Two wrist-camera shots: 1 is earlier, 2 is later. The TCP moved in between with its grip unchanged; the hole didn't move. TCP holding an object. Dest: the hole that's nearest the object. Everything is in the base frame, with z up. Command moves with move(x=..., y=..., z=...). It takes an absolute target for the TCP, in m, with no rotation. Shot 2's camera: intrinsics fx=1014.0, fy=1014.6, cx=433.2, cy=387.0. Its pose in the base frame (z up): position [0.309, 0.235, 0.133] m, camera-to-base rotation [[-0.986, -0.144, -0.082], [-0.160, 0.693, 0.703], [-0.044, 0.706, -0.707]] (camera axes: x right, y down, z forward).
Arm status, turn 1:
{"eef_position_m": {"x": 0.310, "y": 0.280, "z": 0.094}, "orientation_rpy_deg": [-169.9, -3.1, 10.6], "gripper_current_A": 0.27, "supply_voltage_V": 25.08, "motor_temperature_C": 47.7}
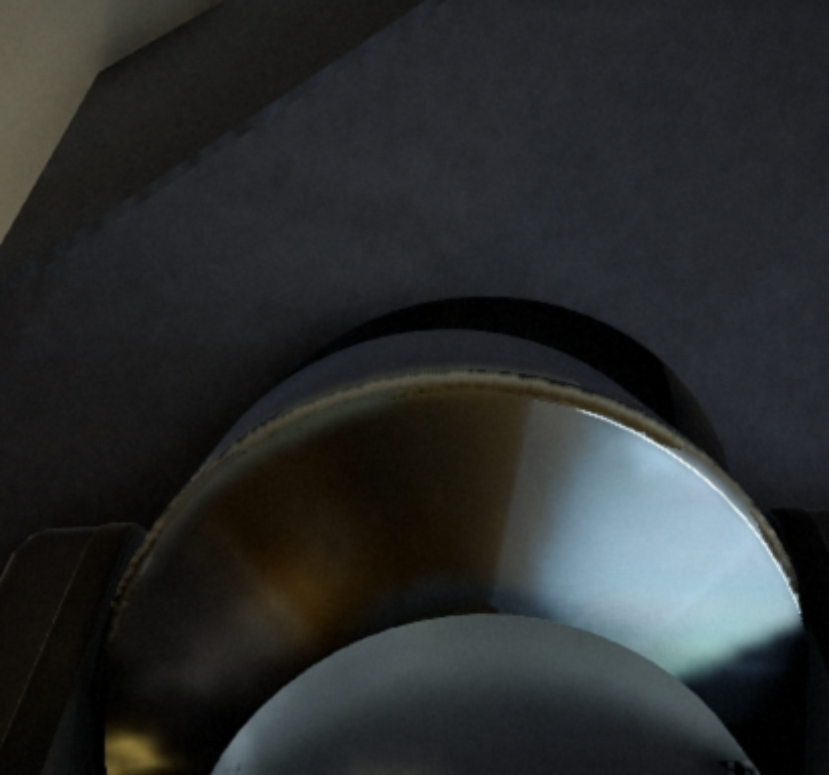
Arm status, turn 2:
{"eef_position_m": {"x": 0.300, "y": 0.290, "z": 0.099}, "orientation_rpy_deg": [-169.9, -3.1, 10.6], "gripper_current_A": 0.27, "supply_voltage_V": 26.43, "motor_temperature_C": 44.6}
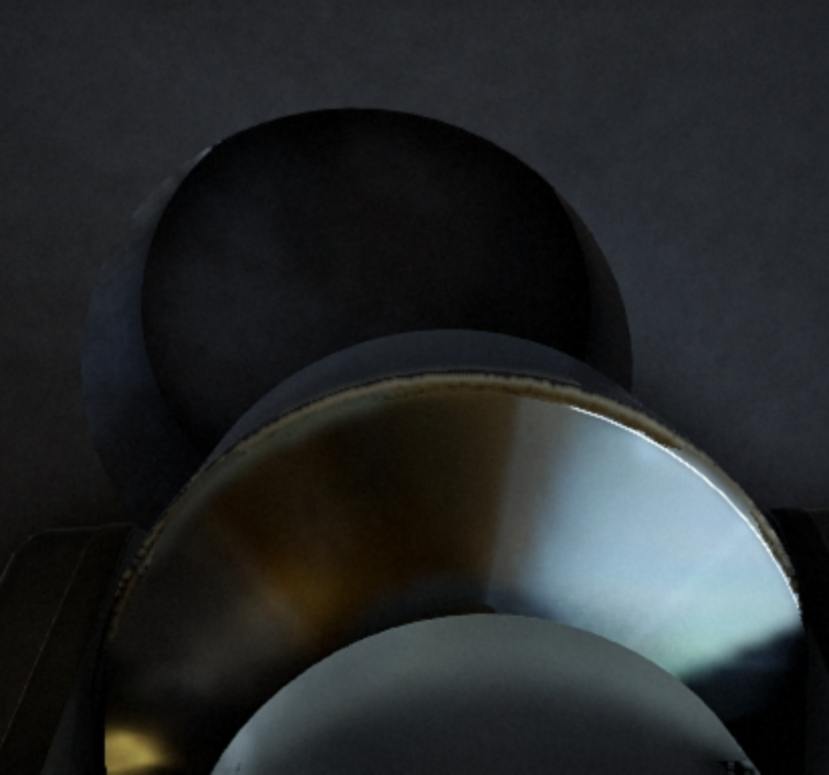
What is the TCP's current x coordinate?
0.300 m

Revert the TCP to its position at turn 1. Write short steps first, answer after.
Now at {"x": 0.300, "y": 0.290, "z": 0.099}
Move by {"x": 0.010, "y": -0.010, "z": -0.005}
x: 0.300 + 0.010 = 0.310
y: 0.290 - 0.010 = 0.280
z: 0.099 - 0.005 = 0.094
Answer: move(x=0.310, y=0.280, z=0.094)
